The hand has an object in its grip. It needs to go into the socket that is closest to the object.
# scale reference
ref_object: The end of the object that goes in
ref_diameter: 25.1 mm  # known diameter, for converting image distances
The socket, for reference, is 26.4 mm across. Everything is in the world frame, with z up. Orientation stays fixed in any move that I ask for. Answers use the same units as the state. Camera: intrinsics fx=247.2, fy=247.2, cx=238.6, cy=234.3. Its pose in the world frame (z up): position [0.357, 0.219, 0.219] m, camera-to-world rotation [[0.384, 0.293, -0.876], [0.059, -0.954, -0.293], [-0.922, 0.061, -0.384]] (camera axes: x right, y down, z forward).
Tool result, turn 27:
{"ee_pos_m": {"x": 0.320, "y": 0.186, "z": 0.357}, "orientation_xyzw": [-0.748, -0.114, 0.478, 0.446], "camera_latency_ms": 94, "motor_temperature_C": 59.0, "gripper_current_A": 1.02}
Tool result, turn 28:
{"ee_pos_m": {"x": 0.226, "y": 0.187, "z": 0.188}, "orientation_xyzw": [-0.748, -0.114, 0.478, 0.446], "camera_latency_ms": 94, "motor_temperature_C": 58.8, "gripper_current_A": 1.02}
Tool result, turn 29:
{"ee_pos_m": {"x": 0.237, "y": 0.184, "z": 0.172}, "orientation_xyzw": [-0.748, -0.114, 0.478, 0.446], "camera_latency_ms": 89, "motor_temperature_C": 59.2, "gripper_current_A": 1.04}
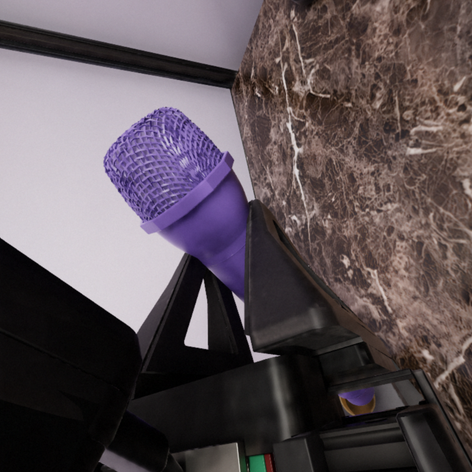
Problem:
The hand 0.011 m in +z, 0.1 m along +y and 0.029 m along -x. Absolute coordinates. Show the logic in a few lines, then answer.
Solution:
Now at {"x": 0.237, "y": 0.184, "z": 0.172}
Move by {"x": -0.029, "y": 0.100, "z": 0.011}
x: 0.237 - 0.029 = 0.208
y: 0.184 + 0.100 = 0.284
z: 0.172 + 0.011 = 0.183
Answer: {"x": 0.208, "y": 0.284, "z": 0.183}
